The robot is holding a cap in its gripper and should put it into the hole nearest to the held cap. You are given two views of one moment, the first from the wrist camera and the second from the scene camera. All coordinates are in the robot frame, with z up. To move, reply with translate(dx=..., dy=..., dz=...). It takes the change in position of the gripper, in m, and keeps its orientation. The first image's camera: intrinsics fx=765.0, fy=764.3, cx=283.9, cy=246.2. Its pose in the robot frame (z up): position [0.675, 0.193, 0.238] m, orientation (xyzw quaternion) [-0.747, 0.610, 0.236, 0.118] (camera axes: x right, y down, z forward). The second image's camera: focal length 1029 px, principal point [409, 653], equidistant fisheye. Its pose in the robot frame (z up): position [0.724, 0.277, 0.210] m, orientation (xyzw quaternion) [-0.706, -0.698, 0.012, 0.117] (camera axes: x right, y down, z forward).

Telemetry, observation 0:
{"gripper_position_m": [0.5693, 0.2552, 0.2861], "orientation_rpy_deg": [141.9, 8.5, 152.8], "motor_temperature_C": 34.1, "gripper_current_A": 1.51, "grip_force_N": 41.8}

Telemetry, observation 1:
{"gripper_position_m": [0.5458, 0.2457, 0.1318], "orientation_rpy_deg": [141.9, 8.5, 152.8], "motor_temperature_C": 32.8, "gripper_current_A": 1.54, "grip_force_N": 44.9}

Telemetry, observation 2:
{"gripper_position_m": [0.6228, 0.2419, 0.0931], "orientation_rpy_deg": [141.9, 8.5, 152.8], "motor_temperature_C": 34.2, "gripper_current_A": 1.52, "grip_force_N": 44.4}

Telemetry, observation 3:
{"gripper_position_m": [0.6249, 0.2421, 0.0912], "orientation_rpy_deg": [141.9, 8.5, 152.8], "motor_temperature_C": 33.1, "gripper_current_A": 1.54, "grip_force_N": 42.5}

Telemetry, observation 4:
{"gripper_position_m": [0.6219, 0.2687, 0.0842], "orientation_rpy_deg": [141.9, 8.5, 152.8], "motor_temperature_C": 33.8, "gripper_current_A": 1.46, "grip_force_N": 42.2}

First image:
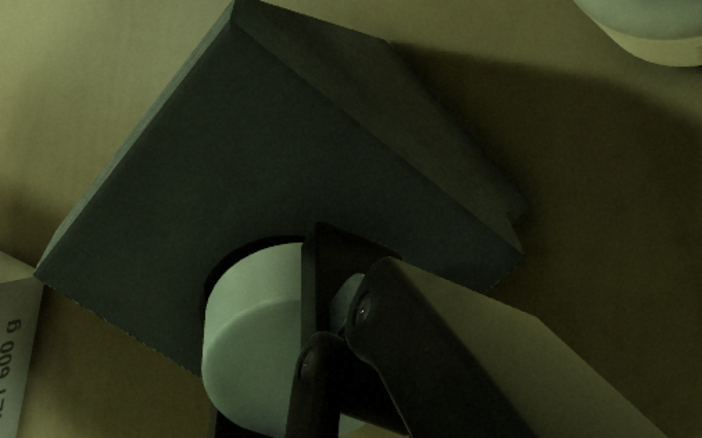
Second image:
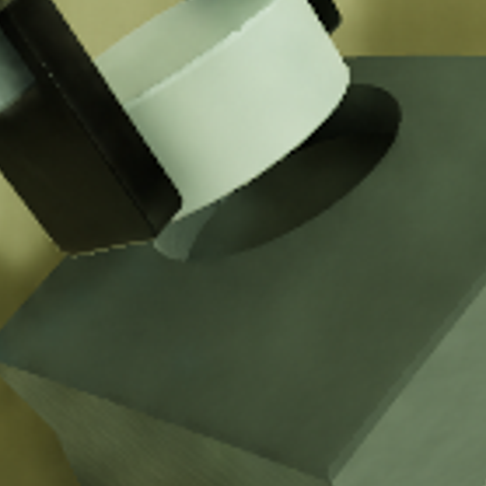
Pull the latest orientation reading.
[141.9, 8.5, 152.8]
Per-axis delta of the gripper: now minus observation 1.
[0.0761, 0.0230, -0.0476]
